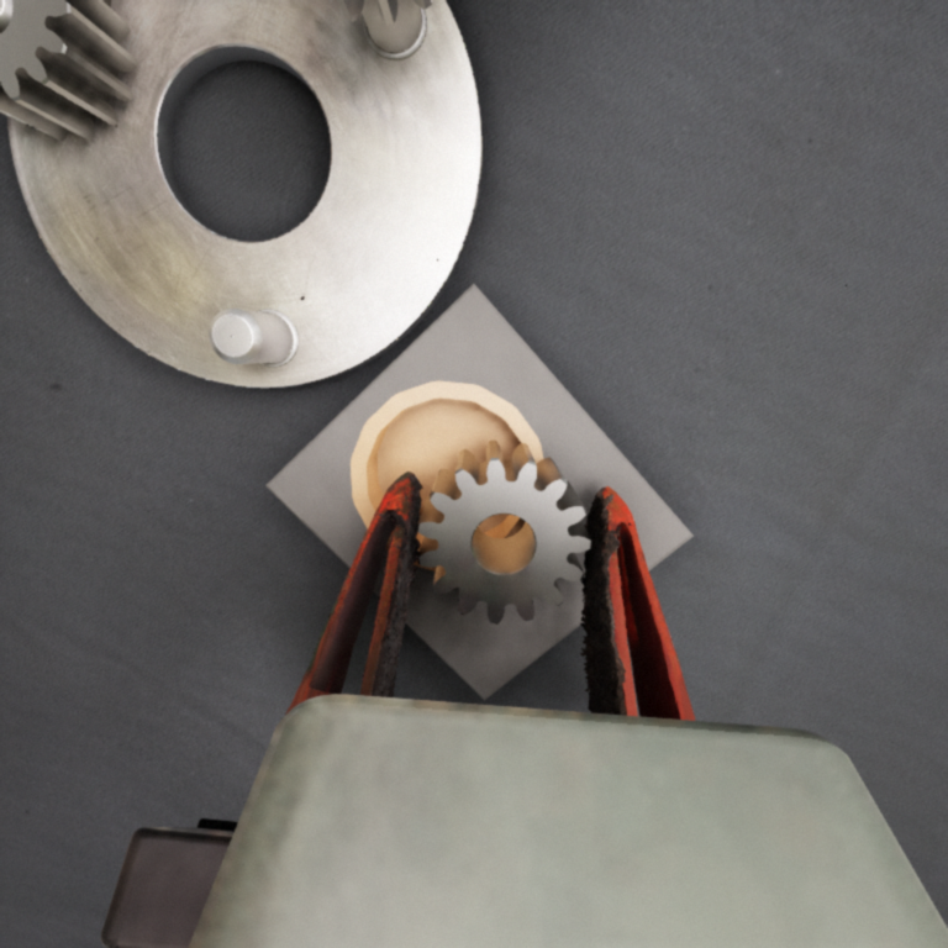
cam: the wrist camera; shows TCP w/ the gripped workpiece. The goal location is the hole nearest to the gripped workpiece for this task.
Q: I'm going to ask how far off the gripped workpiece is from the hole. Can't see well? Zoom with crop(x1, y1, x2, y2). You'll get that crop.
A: crop(350, 340, 750, 740)
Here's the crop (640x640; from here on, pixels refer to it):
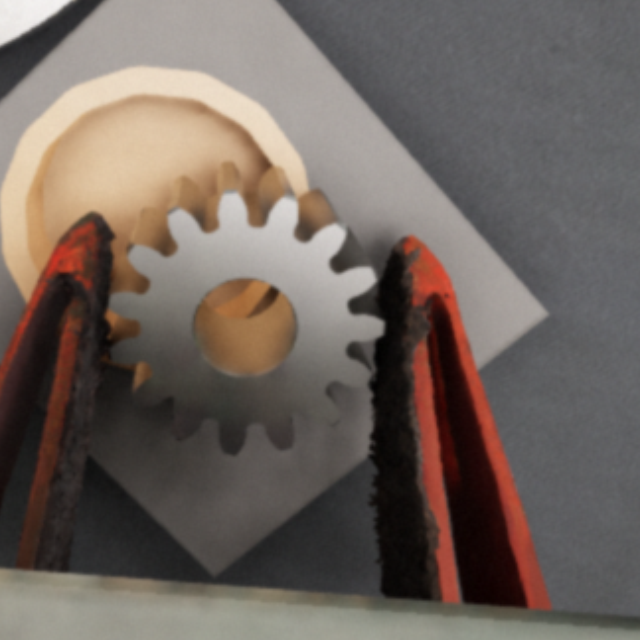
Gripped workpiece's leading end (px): [239, 277]
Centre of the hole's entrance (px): [156, 226]
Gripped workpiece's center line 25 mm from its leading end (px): [244, 327]
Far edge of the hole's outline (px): [145, 349]
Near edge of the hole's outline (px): [167, 93]
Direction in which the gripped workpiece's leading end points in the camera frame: [0.02, -0.23, 0.97]
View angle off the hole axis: 14°
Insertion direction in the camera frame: [0.03, -0.23, 0.97]
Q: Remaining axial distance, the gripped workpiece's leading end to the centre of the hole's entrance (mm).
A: Unclear from nearly end-on: roughly 0 to 7 mm. A side view would help.
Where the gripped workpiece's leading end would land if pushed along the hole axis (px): [239, 273]
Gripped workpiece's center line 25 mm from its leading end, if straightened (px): [243, 327]
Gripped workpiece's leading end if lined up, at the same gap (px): [155, 229]
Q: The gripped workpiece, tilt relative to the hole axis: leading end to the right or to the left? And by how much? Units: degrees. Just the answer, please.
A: Left, 1°
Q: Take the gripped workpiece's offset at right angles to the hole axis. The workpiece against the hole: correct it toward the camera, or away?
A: toward the camera
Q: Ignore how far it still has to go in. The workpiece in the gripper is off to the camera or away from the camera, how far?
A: Away from the camera, 7 mm.
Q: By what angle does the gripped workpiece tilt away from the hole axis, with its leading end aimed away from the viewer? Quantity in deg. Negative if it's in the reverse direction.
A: 0
